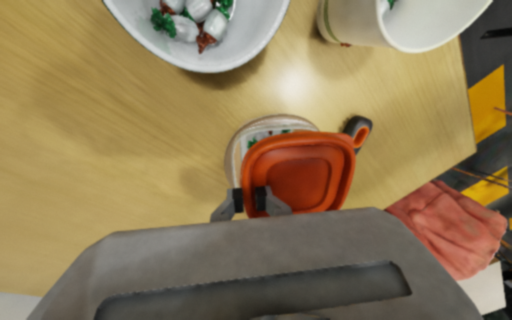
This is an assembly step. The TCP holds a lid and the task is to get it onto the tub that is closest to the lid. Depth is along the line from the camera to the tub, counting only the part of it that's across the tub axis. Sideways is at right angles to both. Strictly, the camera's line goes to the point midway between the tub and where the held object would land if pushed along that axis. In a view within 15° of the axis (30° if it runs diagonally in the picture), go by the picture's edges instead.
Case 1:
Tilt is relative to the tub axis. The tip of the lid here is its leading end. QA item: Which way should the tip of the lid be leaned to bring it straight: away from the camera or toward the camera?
The tip should be leaned 4° toward the camera.

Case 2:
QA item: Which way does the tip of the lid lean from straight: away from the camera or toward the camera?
The tip leans 4° away from the camera.

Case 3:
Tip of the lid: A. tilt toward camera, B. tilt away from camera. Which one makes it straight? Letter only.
A

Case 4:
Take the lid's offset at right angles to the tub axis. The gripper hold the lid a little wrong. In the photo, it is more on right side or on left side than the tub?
Right side
